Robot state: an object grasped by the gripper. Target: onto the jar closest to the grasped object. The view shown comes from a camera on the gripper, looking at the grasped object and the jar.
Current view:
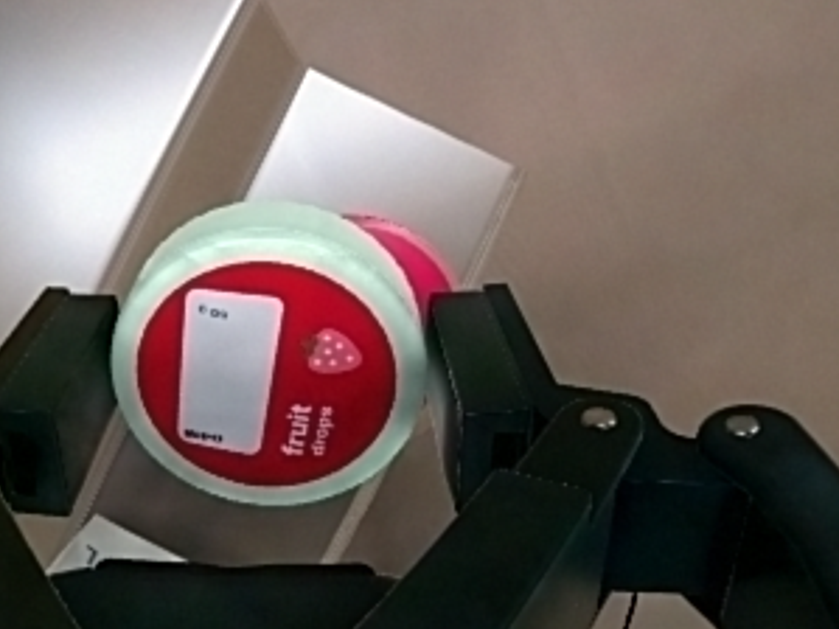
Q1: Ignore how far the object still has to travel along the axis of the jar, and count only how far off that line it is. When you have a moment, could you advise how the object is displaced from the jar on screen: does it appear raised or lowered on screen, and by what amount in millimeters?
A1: Raised, 1.8 mm
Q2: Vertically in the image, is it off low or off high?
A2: High
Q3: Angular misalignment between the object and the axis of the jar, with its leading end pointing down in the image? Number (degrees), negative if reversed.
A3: -18
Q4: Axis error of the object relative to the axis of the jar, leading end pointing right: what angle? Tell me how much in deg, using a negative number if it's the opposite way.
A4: +1
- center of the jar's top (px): (357, 340)
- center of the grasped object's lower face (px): (273, 338)
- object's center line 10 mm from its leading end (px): (269, 362)
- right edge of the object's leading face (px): (420, 339)
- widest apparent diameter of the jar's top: 236 px
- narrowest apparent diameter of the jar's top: 227 px
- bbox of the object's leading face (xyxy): [128, 199, 420, 459]
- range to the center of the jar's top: 18.1 cm
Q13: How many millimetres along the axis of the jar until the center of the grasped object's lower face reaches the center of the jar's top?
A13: Unclear when looking along the axis: probably 4 to 23 mm. A look from the side would help.
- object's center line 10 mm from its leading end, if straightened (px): (271, 345)
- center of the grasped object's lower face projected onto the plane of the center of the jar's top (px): (274, 331)
